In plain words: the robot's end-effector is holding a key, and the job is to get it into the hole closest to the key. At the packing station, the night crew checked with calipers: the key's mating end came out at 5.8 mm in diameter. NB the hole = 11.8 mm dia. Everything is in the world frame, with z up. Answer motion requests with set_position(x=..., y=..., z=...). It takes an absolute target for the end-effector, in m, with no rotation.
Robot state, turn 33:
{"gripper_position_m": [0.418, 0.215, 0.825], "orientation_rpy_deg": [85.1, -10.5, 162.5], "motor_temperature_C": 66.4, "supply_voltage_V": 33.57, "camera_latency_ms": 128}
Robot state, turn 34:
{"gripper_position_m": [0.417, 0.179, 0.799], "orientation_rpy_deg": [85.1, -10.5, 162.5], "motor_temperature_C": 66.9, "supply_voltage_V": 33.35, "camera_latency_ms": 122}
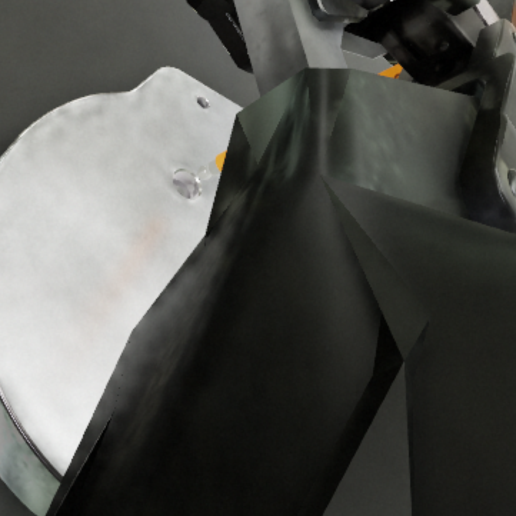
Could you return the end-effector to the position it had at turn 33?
set_position(x=0.418, y=0.215, z=0.825)
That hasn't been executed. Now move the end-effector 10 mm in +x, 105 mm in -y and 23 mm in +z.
set_position(x=0.427, y=0.074, z=0.822)
